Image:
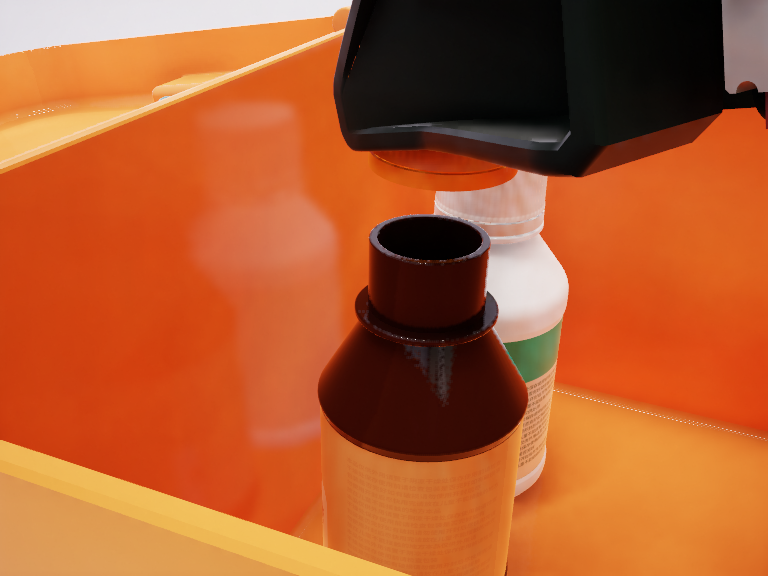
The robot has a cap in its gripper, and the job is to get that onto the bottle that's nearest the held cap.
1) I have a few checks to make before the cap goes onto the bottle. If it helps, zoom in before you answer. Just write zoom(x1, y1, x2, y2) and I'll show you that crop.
zoom(290, 80, 540, 330)
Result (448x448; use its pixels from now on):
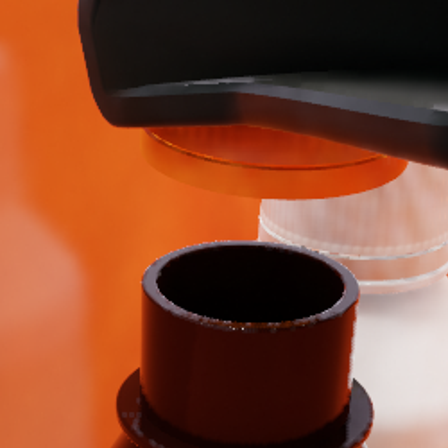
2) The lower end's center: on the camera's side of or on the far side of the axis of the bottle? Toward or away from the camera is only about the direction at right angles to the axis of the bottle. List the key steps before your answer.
Lower end at [273, 151], bottle at [250, 281]
Gap along the axis ≈ 13.1 mm
Pushed straight on, it lands at [267, 261]
Its miss has a component of 20.7 px away from the camera
Scale that way ≈ 3.62 px/mm
Offset = 20.7 / 3.62 = 5.7 mm
Final answer: far side
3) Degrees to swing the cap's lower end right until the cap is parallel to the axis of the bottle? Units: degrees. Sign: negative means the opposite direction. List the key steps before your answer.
Lower end at [273, 151]
10 mm back along its center line: [279, 61]
If it were straight, that would be at [278, 60]
The difference has a component of 0.8 px right
At about 9.49 px/mm, that's 0.8 / 9.49 = 0.1 mm
Its top leans asin(0.1 / 10) = 1° that way, so its lower end points left
Final answer: 1
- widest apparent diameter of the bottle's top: 219 px
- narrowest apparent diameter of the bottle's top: 89 px
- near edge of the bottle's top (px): [247, 329]
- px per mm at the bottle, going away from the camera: 3.7
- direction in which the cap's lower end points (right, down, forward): [-0.03, 0.88, 0.48]
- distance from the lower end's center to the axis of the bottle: 6.0 mm
